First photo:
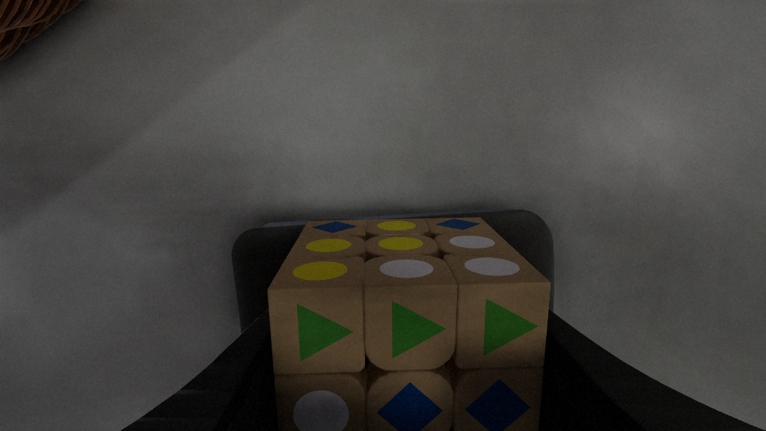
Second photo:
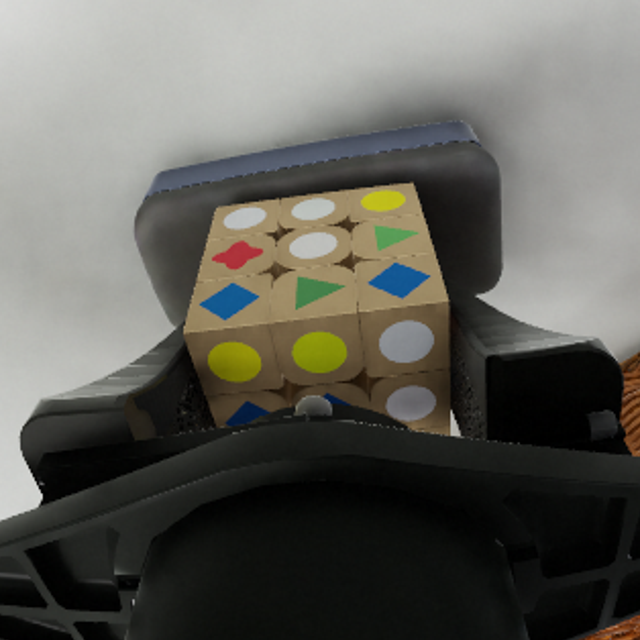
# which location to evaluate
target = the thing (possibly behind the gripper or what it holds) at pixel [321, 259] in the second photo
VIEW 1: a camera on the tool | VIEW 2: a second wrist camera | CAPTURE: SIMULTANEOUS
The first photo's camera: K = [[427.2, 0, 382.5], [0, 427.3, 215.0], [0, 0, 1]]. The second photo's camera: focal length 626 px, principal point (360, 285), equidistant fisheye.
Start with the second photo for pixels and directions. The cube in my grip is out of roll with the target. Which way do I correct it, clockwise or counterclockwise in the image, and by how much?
Counterclockwise, by 3°.
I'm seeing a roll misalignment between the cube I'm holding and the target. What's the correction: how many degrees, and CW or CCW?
3° CCW
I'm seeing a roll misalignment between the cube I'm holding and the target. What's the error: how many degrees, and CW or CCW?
3° CW
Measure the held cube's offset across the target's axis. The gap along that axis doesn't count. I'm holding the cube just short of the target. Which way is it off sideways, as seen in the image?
Right.
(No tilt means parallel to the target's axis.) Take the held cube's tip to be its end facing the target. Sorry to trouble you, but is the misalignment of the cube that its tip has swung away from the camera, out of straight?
Yes
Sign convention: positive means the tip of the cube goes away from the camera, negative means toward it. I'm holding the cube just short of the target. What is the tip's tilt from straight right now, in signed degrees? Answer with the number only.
5
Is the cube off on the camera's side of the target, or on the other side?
the other side
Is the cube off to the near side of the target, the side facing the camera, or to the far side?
far
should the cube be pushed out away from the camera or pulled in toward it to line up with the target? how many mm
pulled in toward the camera, 2 mm
